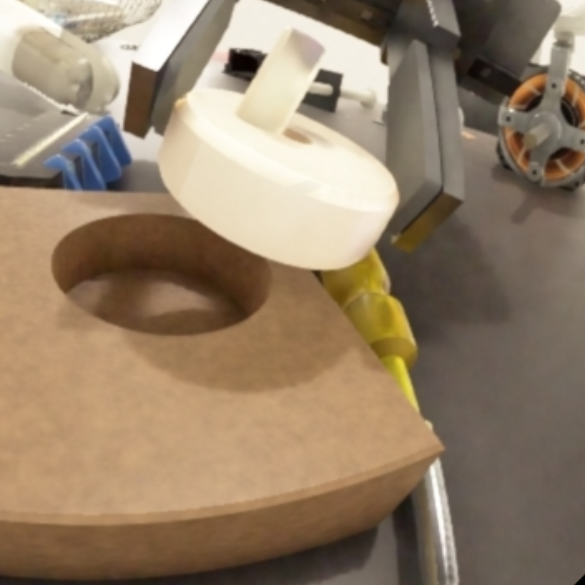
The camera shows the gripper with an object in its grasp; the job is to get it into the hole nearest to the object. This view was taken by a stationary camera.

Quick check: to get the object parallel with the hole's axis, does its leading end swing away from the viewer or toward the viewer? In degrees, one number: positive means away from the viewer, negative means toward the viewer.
-2
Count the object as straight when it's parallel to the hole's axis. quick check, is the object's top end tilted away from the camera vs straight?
no
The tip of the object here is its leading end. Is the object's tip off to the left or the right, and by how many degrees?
The left, 14°
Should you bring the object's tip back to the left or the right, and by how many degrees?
The right, 14°
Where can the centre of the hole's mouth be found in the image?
(163, 262)
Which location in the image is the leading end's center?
(265, 198)
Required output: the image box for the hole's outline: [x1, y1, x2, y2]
[50, 213, 272, 335]
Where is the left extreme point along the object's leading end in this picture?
(156, 156)
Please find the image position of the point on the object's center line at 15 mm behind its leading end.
(301, 120)
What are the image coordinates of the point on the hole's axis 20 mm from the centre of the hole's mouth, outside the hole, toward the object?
(174, 165)
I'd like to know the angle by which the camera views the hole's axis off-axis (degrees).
58
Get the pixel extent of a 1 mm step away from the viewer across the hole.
2.8
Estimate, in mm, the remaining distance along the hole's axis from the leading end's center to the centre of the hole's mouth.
16.4 mm
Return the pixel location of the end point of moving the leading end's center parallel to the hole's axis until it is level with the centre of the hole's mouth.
(249, 276)
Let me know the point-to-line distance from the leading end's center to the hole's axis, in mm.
16.7
